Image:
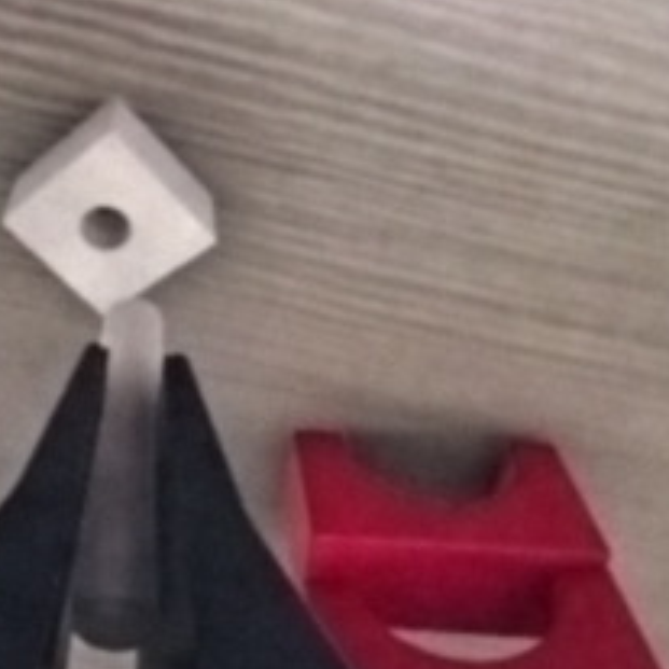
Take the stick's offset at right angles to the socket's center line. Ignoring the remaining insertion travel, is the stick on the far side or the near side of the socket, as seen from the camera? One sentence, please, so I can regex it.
It is on the near side.
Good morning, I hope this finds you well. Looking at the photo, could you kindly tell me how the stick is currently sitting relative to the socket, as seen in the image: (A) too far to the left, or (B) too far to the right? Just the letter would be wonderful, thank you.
B
